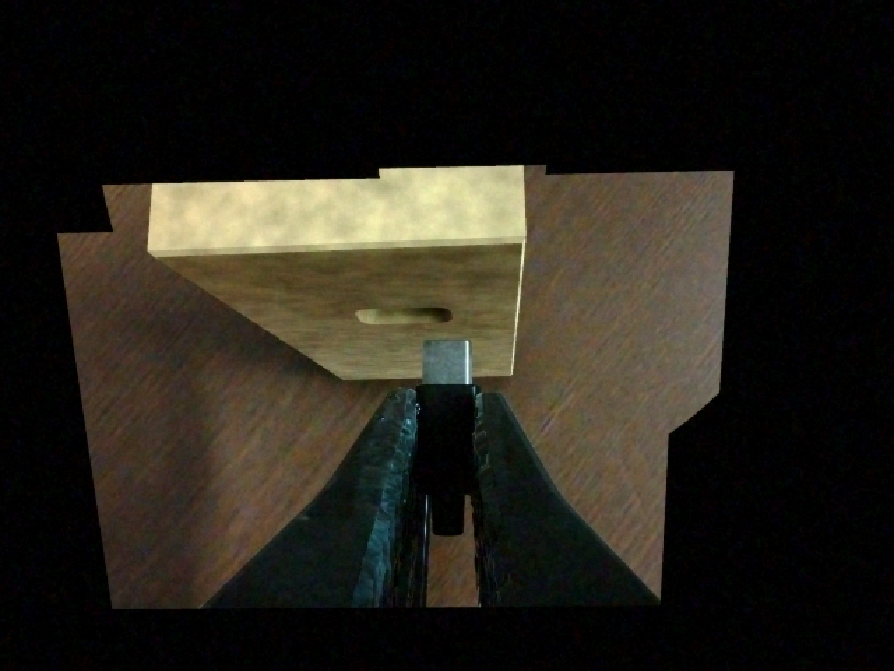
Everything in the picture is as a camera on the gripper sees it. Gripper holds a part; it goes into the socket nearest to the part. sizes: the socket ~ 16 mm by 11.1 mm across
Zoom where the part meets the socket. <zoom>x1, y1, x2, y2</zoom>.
<zoom>260, 260, 590, 590</zoom>
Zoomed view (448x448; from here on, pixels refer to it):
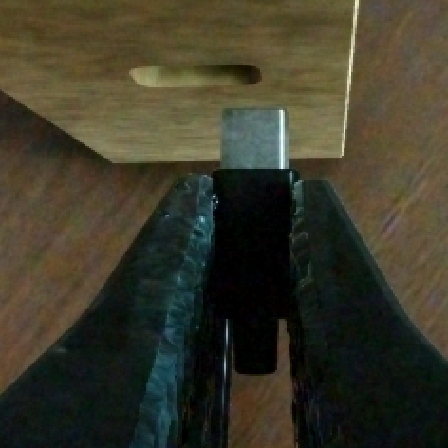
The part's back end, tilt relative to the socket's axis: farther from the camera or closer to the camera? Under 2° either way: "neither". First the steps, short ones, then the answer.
If it were straight, the part would be seen about 79° from end-on
It's seen about 83° from end-on
Its back end leans 83 - 79 = 4° farther from the camera, so its leading end points closer to the camera
Answer: Farther
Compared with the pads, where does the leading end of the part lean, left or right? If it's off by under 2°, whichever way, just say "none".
none
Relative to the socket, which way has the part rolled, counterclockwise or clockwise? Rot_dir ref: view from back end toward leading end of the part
Clockwise
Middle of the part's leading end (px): (254, 109)
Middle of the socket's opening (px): (196, 76)
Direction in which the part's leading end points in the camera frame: [-0.01, -0.99, 0.13]
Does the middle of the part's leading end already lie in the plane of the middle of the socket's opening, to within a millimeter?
No
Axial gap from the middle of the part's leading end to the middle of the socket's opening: 4.3 mm
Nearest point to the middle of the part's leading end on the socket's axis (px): (197, 110)
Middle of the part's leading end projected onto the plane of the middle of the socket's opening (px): (253, 74)
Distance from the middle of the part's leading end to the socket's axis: 7.1 mm
